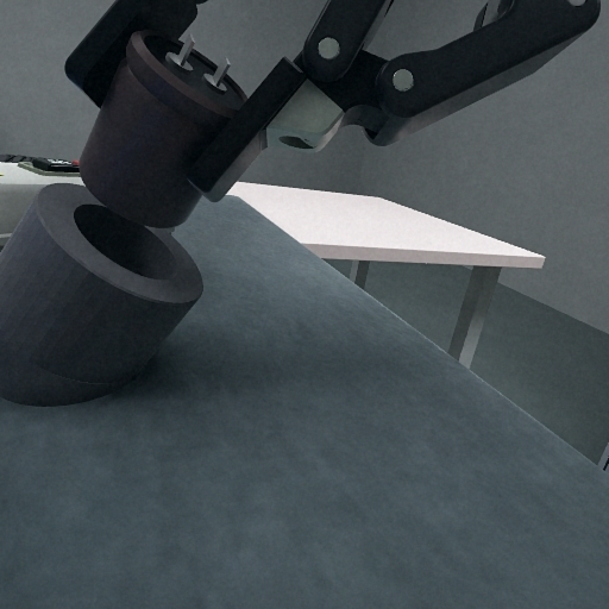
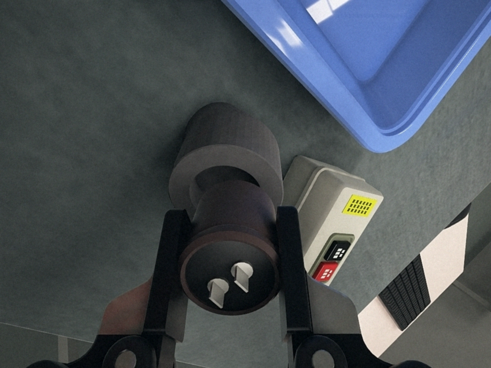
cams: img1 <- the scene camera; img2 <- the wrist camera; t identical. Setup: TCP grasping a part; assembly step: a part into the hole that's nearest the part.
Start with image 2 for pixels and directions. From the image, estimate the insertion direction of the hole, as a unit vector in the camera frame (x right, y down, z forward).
[0.03, -0.61, 0.79]
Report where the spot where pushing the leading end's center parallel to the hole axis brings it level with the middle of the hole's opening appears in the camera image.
(238, 191)
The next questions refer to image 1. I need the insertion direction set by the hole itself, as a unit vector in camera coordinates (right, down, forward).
[-0.65, 0.70, 0.29]
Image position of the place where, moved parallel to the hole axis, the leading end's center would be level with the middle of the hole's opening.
(109, 229)
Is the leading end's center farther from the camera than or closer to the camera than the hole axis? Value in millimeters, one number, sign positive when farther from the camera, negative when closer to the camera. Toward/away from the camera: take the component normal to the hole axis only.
-0.5
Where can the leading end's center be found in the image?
(136, 190)
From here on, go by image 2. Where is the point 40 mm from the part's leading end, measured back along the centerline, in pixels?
(229, 282)
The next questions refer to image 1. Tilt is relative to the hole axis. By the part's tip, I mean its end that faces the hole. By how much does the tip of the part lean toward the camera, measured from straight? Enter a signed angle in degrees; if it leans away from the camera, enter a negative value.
-12°
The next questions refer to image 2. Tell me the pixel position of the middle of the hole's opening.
(225, 195)
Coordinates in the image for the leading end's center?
(236, 213)
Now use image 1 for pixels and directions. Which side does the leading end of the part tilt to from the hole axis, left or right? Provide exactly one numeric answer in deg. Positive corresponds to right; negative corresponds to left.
5
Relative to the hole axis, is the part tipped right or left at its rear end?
left
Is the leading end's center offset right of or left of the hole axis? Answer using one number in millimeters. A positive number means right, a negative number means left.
-6.6
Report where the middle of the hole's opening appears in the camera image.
(129, 241)
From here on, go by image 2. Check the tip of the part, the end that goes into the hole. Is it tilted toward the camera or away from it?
Away from it
